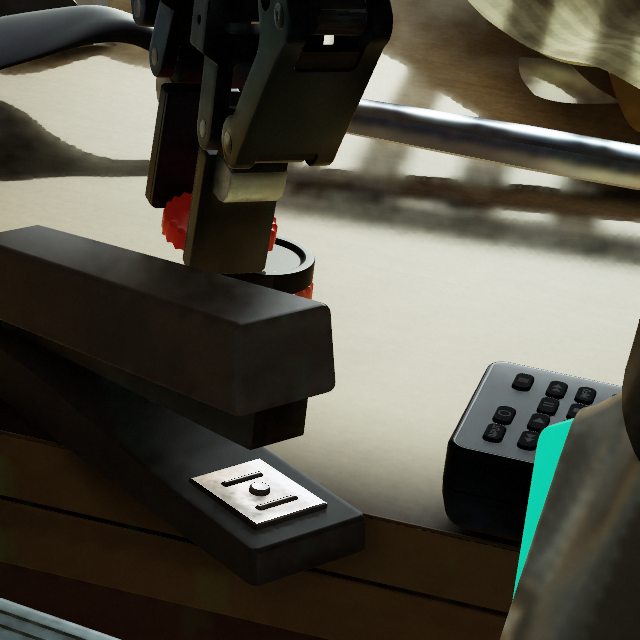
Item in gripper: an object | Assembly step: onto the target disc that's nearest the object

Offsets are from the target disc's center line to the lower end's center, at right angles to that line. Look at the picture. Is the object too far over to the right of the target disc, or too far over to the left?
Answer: left

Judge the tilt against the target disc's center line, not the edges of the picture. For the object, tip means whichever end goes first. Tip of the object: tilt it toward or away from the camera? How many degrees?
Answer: Toward, 6°

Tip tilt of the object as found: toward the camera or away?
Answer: As found, the tip is tilted 6° away from the camera.

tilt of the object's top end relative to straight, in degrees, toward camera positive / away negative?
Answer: +6°

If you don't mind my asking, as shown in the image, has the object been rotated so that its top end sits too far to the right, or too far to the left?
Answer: Its top end sits 3° too far to the right.

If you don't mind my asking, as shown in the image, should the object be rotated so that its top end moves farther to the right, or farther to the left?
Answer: Its top end should move 3° farther to the left.

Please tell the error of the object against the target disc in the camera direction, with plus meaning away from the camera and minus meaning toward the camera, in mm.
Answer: -5.4 mm

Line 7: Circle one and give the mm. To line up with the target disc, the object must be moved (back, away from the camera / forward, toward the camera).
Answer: Back, away from the camera, 5.4 mm
